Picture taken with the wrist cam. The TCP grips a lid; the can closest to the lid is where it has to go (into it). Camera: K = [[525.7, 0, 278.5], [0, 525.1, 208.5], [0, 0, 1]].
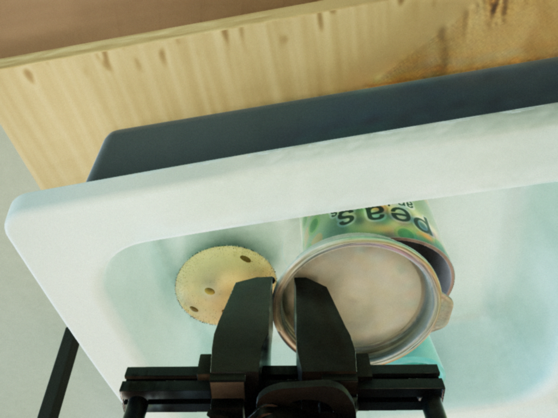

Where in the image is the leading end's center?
[353, 294]
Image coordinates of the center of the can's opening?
[380, 289]
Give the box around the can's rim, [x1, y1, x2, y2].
[311, 240, 451, 330]
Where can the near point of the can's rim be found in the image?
[371, 242]
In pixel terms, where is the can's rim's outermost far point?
[387, 329]
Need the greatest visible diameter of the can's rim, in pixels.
142
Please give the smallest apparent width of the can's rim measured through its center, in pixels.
88
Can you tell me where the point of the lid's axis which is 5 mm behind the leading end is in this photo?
[355, 302]
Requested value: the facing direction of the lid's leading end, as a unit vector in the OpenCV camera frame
[0.00, -0.50, 0.87]
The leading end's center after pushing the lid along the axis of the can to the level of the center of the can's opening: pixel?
[349, 273]
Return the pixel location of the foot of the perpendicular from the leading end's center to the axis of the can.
[385, 310]
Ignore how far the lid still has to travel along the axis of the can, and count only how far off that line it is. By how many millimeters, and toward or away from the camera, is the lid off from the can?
14.1 mm toward the camera.
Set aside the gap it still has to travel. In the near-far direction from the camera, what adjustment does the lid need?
Move it farther from the camera.
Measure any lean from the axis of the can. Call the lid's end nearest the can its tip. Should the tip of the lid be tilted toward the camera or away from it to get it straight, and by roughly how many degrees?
Toward the camera, 12°
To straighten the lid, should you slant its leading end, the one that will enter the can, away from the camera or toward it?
toward
